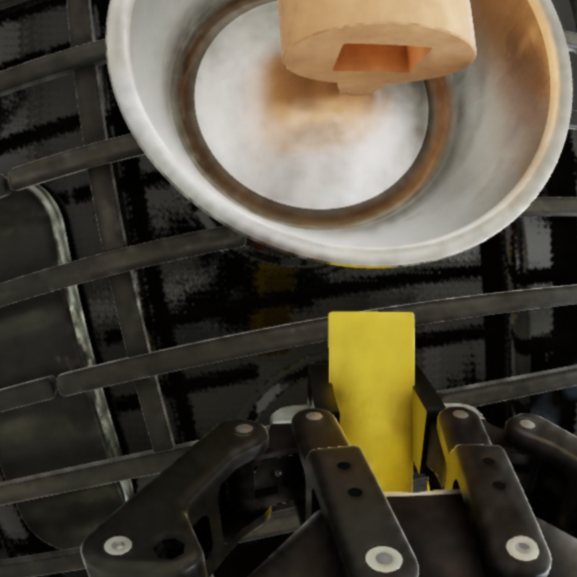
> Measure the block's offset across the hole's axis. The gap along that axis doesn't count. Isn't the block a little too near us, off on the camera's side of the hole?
Yes
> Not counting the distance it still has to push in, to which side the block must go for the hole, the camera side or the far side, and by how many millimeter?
To the far side, 13.1 mm.
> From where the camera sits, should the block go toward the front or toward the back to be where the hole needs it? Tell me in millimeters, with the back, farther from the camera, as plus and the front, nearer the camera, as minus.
+13.1 mm
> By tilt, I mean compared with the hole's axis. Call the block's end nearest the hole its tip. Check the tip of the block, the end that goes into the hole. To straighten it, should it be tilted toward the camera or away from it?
Toward the camera
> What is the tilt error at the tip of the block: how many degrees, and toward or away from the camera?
17.2° away from the camera
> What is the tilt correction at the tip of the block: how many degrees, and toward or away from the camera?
17.2° toward the camera
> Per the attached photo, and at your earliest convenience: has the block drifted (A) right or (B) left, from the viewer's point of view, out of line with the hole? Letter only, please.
B
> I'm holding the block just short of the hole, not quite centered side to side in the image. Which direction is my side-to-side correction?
Rightward.
